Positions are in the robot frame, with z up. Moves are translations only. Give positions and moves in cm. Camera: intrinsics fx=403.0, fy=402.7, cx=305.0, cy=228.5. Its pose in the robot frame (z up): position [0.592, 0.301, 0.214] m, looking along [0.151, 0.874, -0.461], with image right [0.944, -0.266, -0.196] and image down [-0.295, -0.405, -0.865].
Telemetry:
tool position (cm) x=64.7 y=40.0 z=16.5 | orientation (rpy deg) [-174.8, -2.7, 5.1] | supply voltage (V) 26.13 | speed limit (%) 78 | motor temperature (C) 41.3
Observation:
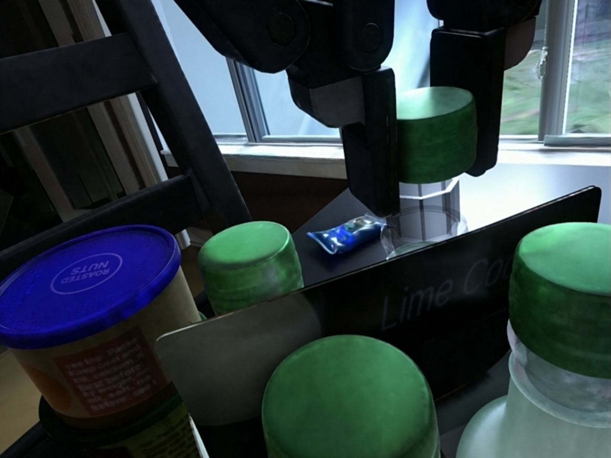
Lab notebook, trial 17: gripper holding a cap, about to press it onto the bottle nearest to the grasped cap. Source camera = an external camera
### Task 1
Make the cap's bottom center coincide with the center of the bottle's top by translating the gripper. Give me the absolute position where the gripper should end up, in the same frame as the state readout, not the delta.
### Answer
x=64.5 y=40.1 z=15.9

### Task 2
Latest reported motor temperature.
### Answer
41.3 C
